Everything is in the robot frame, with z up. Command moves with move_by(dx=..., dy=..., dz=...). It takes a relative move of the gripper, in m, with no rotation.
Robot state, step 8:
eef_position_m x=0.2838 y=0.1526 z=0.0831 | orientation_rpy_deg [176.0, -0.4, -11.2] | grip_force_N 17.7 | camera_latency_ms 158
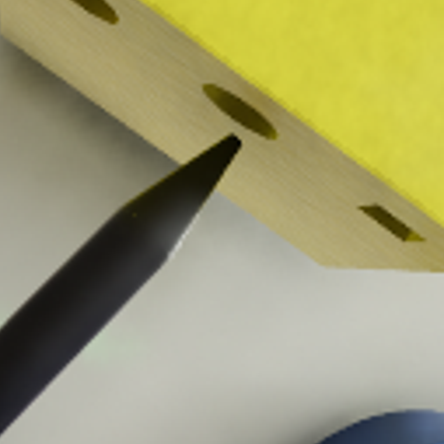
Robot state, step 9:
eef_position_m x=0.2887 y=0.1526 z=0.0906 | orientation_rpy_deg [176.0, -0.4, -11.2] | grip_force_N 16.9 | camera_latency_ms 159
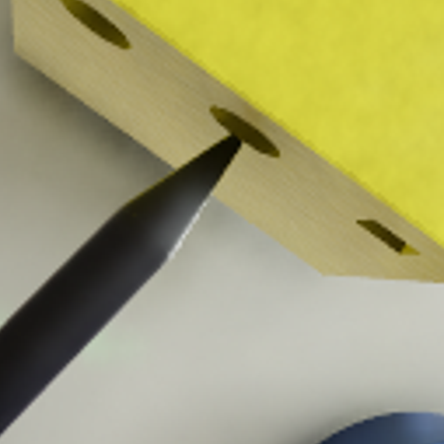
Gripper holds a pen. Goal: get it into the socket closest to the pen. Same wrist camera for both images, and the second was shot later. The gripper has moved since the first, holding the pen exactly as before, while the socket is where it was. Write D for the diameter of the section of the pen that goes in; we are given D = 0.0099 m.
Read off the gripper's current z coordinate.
0.0906
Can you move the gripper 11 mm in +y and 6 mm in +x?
move_by(dx=0.0060, dy=0.0110, dz=0.0000)
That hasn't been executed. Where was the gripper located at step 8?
x=0.2838 y=0.1526 z=0.0831
